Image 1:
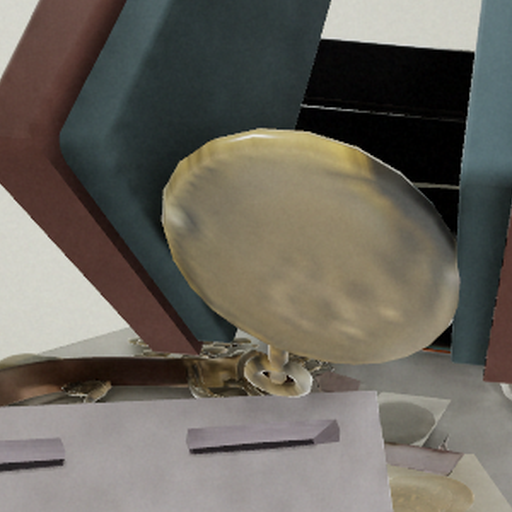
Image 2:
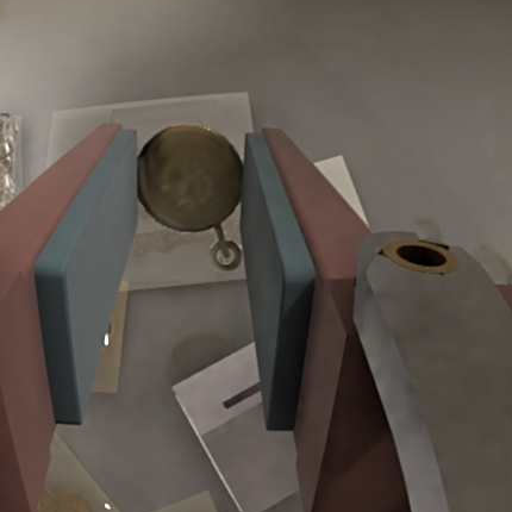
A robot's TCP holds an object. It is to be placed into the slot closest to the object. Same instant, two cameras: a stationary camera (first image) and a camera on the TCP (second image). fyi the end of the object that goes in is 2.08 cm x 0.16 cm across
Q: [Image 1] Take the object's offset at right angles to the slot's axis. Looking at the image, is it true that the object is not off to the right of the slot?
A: Yes
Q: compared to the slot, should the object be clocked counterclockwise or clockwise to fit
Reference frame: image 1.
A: counterclockwise
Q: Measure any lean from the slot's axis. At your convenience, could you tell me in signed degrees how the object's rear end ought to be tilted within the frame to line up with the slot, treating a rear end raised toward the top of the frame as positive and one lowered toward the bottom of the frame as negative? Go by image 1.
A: -8.5°
